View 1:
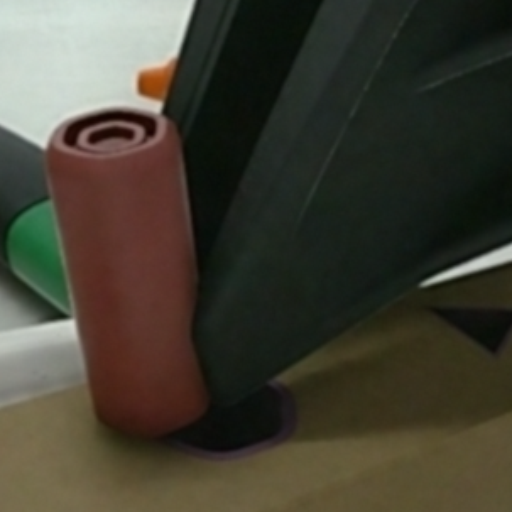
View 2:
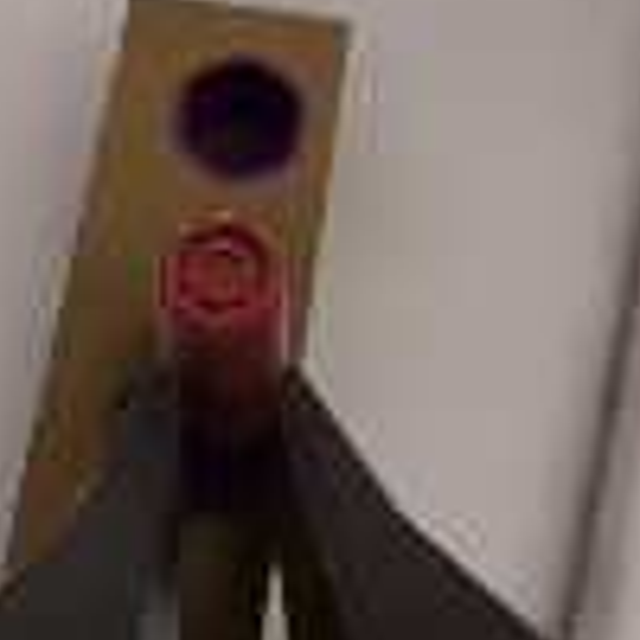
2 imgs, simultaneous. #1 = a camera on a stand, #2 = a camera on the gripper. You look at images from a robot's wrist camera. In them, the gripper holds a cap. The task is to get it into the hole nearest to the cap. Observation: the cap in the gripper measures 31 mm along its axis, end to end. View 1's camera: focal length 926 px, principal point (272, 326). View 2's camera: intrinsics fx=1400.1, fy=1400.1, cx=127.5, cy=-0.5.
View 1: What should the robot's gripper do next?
Tilt the cap's top 5.8 degrees right and 5.4 degrees farther from the camera, pivoting on its lower end. Shift the cap 0.7 cm right. Then push it straight in.
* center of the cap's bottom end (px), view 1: (152, 398)
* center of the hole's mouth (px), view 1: (220, 408)
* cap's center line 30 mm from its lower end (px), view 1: (111, 137)
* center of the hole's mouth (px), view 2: (181, 444)
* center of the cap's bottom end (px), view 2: (225, 390)
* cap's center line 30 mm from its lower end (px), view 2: (221, 271)
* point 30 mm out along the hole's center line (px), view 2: (172, 380)
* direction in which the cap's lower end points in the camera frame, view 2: [0.07, 0.58, 0.81]
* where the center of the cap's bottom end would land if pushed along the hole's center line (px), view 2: (224, 393)
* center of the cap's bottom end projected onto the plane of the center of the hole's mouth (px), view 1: (153, 407)
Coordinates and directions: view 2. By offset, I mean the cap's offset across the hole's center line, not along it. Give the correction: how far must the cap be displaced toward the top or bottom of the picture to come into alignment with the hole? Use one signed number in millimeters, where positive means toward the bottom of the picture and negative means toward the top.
+5 mm
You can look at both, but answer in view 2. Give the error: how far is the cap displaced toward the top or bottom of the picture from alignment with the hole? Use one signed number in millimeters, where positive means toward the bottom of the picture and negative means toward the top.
-5 mm
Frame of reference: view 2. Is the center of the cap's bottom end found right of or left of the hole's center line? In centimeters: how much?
right, 0.5 cm
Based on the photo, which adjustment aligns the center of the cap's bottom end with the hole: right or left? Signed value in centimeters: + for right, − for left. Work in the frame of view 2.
-0.5
